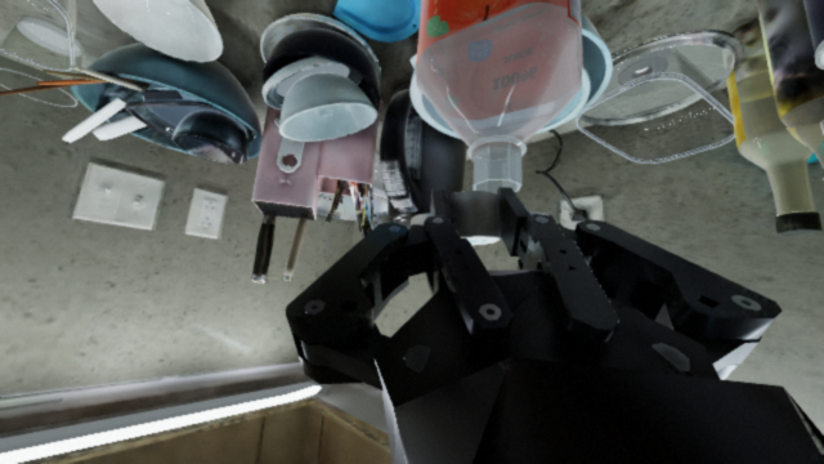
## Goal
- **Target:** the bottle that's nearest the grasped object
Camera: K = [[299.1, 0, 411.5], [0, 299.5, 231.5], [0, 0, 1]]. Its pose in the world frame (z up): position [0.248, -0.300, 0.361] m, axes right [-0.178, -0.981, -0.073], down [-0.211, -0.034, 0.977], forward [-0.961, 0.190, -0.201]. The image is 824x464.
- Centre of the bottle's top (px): (496, 188)
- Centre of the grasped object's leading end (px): (469, 199)
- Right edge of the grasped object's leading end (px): (499, 197)
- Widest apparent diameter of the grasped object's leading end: 59 px
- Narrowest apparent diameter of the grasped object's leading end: 17 px
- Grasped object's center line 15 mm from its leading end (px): (470, 225)
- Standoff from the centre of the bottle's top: 7.0 mm
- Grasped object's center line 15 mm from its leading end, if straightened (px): (468, 225)
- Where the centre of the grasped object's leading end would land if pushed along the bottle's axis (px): (469, 187)
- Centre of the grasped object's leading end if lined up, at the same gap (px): (496, 200)

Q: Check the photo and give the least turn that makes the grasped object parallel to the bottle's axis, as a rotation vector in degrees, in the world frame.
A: [-4, 1, 0]

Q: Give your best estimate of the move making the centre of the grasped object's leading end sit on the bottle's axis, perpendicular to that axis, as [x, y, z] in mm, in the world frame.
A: [0.1, -14.6, 0.0]

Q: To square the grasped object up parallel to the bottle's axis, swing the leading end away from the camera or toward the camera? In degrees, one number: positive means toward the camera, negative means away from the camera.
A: -1

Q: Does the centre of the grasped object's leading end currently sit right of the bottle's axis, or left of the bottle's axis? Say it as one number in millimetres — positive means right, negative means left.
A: -14.6

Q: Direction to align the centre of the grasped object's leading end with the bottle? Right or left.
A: Right
